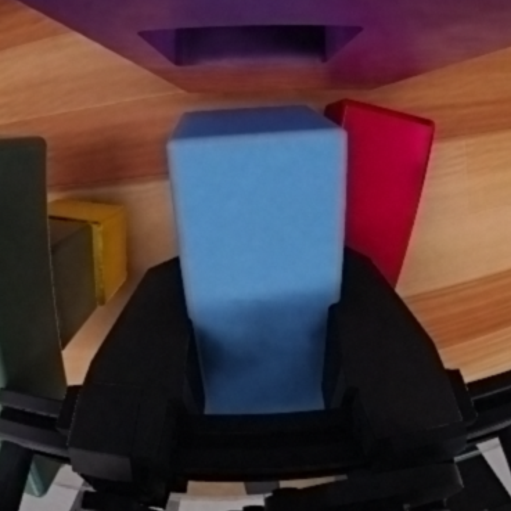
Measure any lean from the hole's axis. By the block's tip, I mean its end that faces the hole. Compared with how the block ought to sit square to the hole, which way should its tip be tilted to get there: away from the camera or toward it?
Away from the camera
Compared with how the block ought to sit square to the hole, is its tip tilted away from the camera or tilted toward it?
Toward it
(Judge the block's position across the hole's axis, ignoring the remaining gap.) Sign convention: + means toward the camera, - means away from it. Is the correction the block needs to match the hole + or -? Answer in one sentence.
The correction is +.
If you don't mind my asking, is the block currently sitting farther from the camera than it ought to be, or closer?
farther
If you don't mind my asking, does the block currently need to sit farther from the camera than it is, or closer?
closer
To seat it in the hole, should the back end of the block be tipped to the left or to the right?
left
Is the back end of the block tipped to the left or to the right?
right
